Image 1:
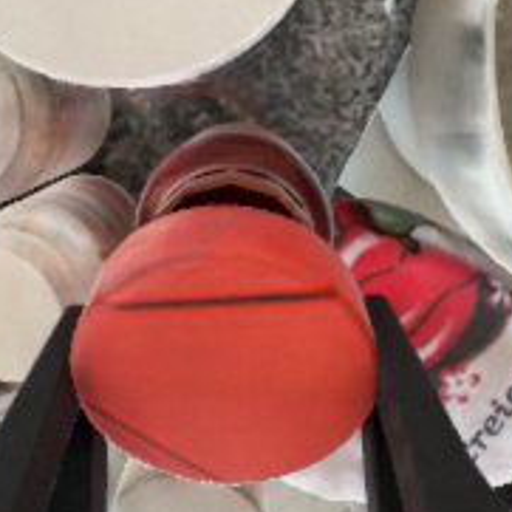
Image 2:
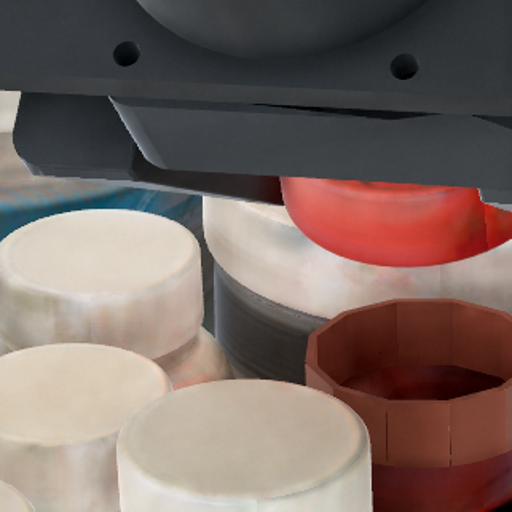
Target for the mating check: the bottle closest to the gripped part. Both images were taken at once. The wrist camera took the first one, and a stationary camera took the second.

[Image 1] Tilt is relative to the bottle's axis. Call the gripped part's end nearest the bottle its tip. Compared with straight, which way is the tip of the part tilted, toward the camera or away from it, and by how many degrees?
Toward the camera, 14°
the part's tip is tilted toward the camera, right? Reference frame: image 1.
yes
